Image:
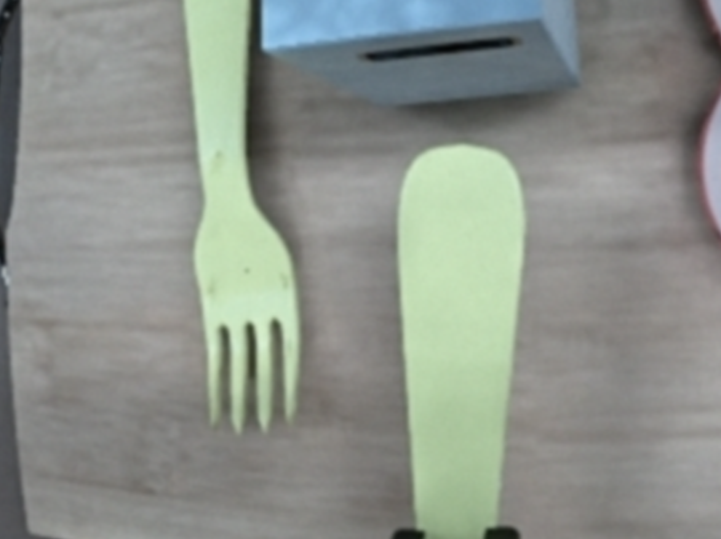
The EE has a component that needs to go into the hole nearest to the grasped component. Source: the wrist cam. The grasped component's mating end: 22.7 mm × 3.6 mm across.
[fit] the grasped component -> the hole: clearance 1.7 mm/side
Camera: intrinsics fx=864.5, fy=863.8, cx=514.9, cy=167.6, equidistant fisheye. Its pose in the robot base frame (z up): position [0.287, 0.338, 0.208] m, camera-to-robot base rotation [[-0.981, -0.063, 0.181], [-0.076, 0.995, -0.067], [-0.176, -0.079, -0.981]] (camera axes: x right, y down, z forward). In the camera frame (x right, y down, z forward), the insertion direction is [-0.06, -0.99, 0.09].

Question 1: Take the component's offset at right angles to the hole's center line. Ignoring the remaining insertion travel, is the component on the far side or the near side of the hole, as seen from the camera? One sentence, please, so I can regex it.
It is on the far side.
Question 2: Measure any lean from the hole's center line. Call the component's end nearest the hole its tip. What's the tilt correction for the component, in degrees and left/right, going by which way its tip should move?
3° left
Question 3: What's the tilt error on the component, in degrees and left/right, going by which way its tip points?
3° right
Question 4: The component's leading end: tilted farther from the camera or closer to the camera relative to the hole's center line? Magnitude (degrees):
1° closer
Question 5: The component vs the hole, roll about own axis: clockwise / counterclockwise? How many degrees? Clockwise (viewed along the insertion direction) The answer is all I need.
9° clockwise
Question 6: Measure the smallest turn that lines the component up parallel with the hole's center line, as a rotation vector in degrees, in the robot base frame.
[0, 0, 3]
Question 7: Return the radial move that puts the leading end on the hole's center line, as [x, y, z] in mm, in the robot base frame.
[0.8, 0.1, 9.2]
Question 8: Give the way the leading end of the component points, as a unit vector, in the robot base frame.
[0.09, -1.00, 0.00]
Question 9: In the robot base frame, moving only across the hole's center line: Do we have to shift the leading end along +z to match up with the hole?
Yes
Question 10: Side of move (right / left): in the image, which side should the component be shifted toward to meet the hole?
Left
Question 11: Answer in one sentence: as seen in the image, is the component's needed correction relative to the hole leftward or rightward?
Its needed correction is leftward.
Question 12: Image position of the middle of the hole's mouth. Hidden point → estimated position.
(438, 49)
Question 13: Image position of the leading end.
(460, 144)
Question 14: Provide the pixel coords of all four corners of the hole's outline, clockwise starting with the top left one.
(360, 53), (509, 36), (516, 46), (373, 61)
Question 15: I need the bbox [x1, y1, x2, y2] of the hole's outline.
[360, 36, 516, 61]
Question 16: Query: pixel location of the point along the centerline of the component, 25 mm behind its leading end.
(461, 284)
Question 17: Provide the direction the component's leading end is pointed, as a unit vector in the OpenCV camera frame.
[-0.01, -1.00, 0.09]
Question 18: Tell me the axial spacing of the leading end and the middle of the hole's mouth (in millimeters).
15
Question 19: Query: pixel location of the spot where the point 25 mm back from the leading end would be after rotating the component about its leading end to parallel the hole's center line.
(469, 283)
